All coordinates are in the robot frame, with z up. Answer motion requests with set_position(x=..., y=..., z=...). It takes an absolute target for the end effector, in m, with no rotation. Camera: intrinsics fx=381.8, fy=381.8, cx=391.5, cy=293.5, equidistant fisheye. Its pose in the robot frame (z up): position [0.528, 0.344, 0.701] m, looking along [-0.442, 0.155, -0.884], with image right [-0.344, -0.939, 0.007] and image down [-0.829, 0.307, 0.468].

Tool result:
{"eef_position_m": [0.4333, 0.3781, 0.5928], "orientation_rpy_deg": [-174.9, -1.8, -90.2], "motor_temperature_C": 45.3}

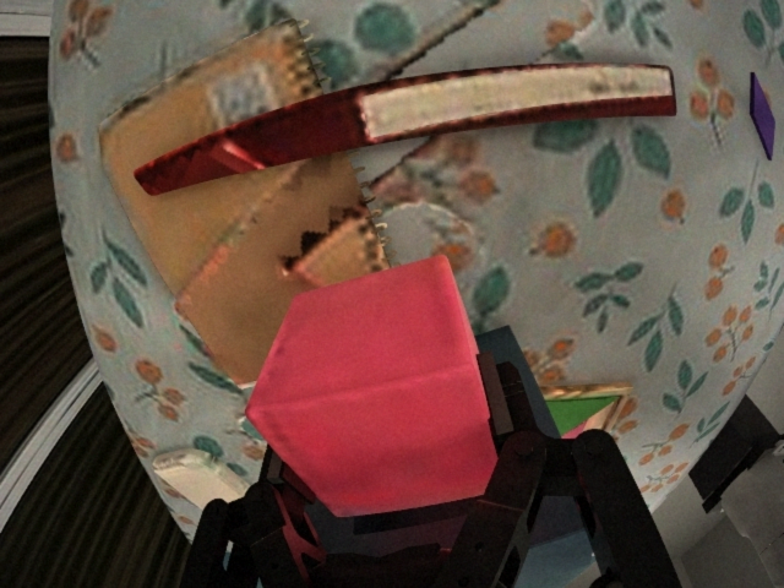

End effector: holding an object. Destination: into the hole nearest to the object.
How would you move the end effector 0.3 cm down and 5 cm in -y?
set_position(x=0.4333, y=0.3281, z=0.5898)
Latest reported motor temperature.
45.3 C
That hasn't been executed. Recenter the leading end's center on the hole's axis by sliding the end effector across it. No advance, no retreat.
set_position(x=0.4333, y=0.3852, z=0.5840)
